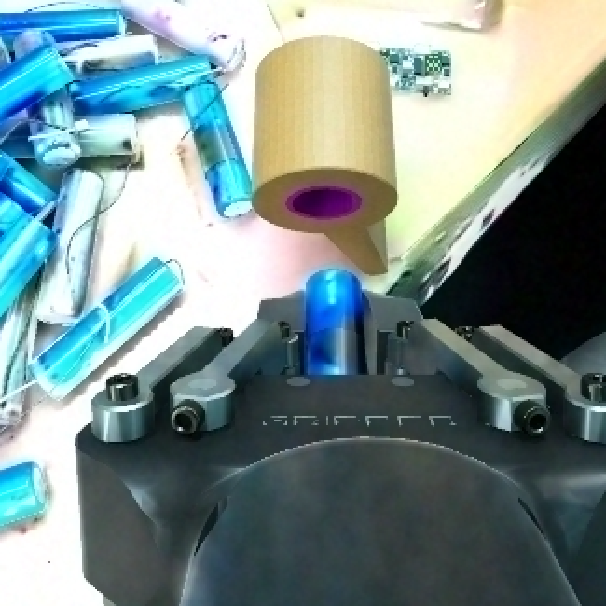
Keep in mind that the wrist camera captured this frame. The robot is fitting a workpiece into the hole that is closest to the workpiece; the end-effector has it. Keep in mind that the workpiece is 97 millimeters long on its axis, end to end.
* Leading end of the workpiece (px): [332, 283]
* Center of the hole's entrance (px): [324, 203]
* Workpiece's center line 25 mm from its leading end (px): [334, 353]
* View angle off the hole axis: 63 deg
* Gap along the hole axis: 27 mm
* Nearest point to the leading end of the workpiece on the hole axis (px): [325, 280]
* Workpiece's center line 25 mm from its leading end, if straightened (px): [334, 361]
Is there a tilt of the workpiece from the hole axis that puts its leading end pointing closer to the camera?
No
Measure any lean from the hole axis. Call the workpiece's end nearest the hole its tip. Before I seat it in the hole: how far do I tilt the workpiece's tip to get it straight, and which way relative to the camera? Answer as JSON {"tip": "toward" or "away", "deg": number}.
{"tip": "toward", "deg": 15}
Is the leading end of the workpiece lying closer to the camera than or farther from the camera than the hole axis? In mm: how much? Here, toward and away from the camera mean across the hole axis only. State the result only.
Farther, 3 mm
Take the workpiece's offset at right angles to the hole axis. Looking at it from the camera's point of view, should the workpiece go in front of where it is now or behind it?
front
